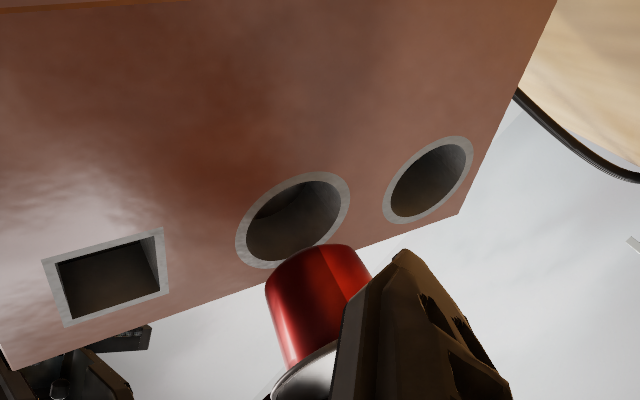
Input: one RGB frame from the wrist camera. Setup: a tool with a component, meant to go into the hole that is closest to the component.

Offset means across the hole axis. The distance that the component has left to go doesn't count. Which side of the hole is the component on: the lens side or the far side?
the lens side
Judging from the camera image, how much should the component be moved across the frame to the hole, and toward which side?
3.3 mm toward the right
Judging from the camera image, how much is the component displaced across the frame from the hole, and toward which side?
3.3 mm toward the left
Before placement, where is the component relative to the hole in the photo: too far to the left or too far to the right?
It's too far to the left.
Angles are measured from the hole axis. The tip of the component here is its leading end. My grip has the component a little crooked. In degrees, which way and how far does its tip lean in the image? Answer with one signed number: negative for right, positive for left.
-8°
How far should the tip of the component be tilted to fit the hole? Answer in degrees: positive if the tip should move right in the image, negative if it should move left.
-8°
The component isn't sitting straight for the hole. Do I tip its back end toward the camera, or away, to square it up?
Toward
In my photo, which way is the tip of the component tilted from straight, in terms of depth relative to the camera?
Toward the camera
